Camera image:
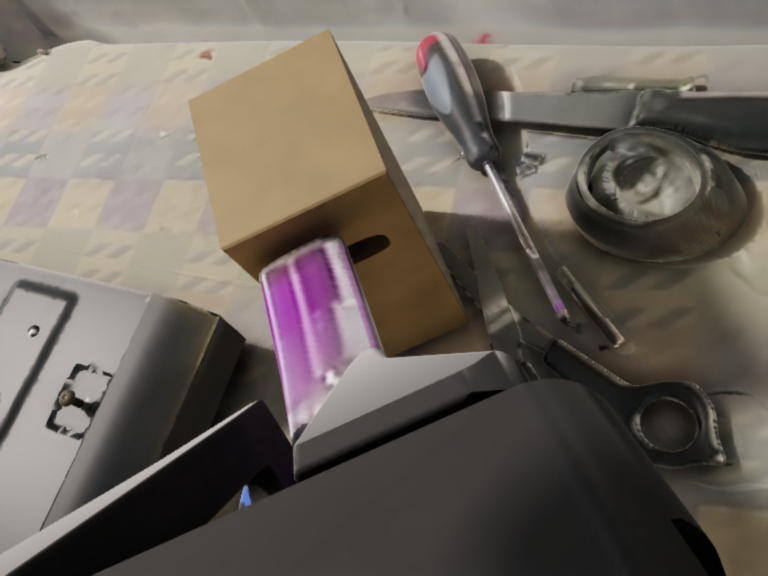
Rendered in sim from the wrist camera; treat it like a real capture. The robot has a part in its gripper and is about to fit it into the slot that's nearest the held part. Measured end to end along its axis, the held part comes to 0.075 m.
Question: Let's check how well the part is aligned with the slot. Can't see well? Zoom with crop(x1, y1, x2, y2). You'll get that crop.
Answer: crop(170, 190, 470, 490)
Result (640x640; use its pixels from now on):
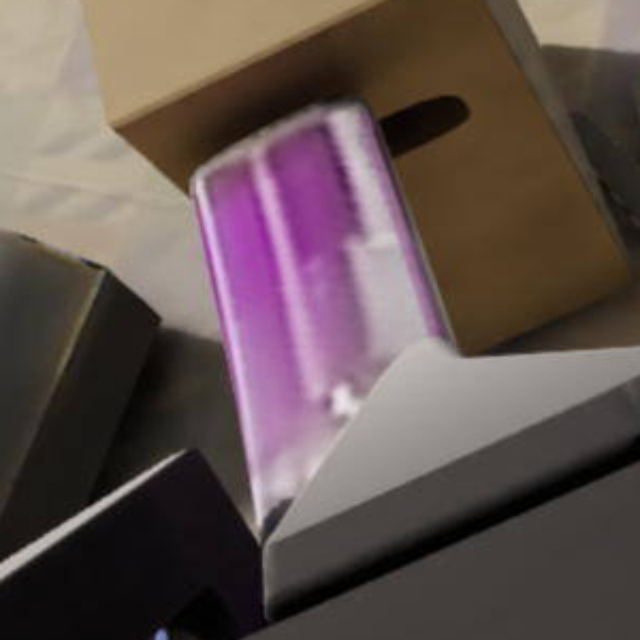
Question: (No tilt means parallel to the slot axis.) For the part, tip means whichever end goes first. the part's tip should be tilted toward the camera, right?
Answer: yes
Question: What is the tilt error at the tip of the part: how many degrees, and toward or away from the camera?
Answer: 13° away from the camera
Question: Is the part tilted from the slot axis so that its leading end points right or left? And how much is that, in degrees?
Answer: Right, 1°
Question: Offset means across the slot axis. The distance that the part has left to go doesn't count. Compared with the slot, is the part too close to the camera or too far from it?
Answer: Too close
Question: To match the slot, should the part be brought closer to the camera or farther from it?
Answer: Farther
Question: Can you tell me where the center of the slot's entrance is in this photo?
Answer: [375, 144]
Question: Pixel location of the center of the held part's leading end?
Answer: [279, 144]
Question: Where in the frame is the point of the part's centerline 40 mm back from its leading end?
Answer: [346, 415]
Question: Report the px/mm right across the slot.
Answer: 8.1
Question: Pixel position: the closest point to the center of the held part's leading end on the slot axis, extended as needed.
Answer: [383, 168]
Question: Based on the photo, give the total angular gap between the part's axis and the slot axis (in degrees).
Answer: 13°
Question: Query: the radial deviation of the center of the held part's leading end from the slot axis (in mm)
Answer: 15.9 mm
